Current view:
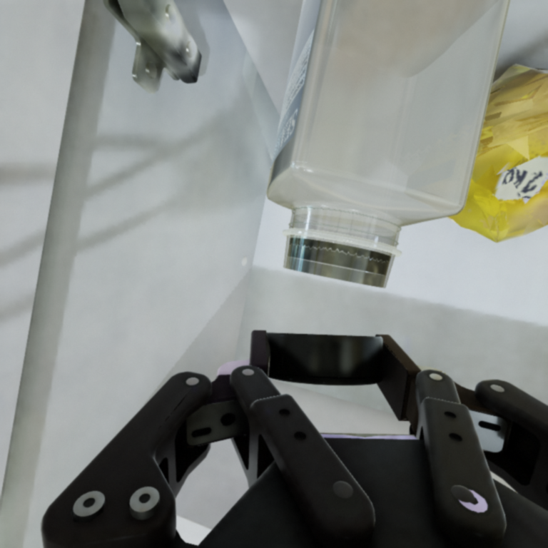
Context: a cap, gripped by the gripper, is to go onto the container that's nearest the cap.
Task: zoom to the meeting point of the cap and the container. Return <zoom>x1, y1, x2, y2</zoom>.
<zoom>200, 240, 390, 430</zoom>
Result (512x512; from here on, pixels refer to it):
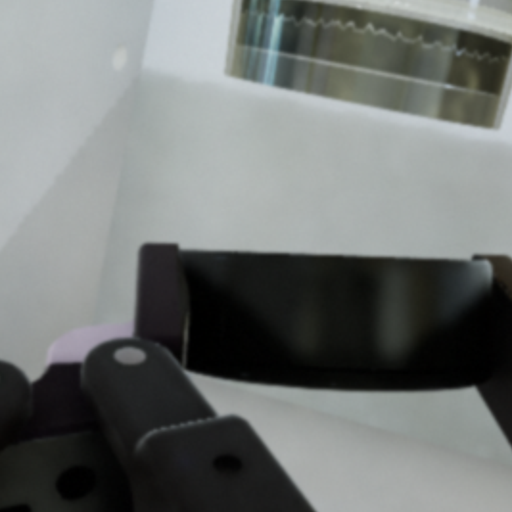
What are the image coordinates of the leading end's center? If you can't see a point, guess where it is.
(328, 254)
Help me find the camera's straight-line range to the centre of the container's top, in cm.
16.5 cm
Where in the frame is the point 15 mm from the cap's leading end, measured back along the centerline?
(327, 342)
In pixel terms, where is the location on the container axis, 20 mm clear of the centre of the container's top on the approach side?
(335, 211)
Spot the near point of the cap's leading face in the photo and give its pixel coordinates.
(321, 254)
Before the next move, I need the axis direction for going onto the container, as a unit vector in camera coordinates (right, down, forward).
[0.19, -0.98, -0.04]
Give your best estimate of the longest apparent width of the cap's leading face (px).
317 px
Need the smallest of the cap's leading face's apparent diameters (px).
5 px
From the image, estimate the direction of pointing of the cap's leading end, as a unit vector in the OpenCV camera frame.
[0.04, -0.98, 0.17]
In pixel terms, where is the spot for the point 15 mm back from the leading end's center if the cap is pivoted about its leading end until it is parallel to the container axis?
(311, 337)
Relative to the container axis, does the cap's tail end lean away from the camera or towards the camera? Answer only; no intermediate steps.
towards
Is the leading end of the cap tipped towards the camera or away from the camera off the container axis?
away
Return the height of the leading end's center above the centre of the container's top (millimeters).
27.5 mm
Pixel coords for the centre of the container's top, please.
(358, 101)
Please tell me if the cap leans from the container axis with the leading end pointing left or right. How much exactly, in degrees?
left, 11°
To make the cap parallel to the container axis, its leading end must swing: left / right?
right
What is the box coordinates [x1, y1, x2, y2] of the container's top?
[224, 74, 499, 130]
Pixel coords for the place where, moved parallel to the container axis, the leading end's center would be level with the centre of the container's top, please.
(359, 102)
